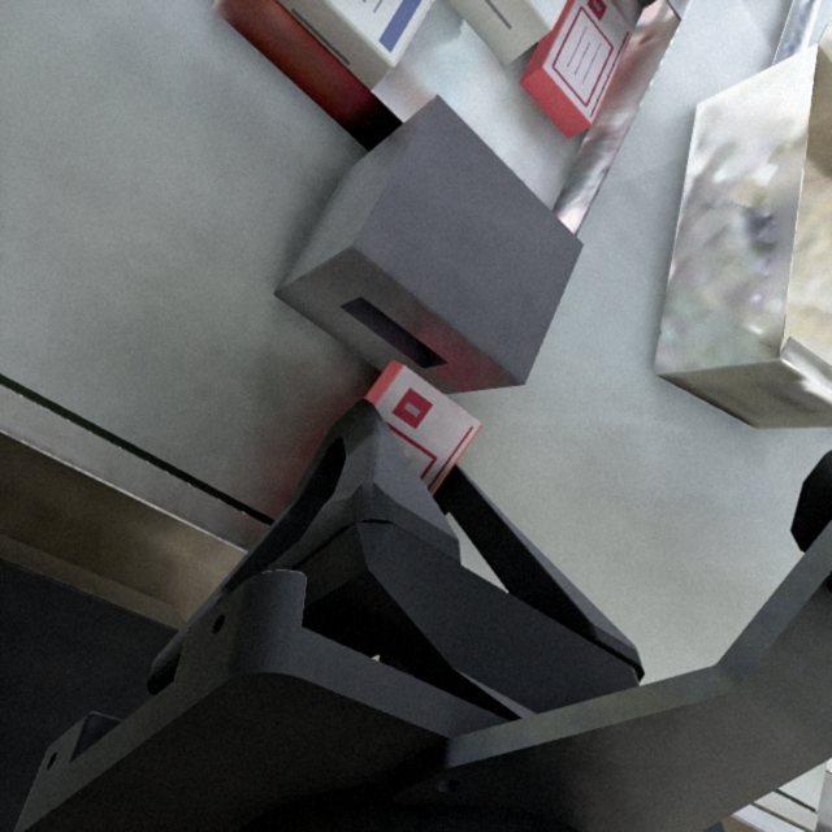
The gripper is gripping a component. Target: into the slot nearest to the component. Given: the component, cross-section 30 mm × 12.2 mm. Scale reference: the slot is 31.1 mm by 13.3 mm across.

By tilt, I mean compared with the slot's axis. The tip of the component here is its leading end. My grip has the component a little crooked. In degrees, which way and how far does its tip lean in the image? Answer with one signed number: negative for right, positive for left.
-10°
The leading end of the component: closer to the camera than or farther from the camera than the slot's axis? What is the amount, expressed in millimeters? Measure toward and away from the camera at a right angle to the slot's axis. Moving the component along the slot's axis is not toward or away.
Farther, 10.6 mm
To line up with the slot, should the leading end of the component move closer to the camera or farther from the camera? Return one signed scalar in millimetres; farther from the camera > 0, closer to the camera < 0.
-10.6
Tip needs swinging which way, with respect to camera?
Away from the camera.
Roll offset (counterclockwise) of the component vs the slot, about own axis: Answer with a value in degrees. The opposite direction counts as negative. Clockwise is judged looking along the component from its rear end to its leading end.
+7
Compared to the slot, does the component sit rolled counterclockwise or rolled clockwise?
Counterclockwise
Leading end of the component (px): (437, 391)
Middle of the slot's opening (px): (394, 335)
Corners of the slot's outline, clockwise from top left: (339, 306), (361, 296), (449, 363), (423, 368)
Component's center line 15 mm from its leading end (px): (407, 434)
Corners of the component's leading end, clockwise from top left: (392, 359), (402, 363), (483, 424), (469, 416)
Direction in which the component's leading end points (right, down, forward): [0.58, -0.81, 0.00]
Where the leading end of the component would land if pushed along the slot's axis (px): (445, 376)
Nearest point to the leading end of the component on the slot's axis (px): (386, 351)
